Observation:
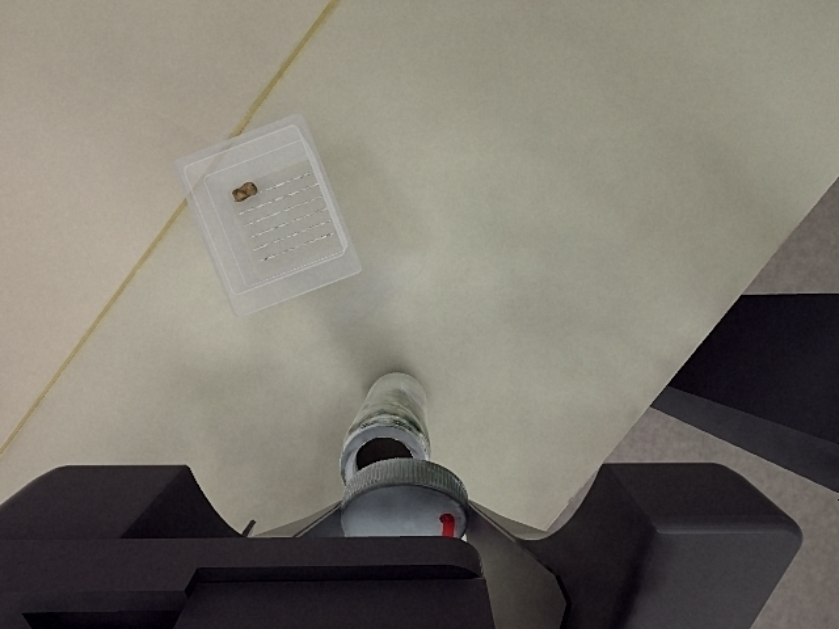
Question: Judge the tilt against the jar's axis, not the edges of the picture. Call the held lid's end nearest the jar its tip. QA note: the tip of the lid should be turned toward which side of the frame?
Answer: Right

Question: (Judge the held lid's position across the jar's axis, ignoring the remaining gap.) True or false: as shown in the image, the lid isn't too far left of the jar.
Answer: True

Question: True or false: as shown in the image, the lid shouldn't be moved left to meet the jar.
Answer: False

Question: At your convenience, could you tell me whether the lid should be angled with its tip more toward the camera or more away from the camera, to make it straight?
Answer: Away

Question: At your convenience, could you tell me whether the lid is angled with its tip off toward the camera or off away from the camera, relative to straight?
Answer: Toward

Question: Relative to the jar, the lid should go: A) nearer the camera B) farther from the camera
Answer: B

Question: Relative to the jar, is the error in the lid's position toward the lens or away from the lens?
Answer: Toward the lens

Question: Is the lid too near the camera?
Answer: Yes
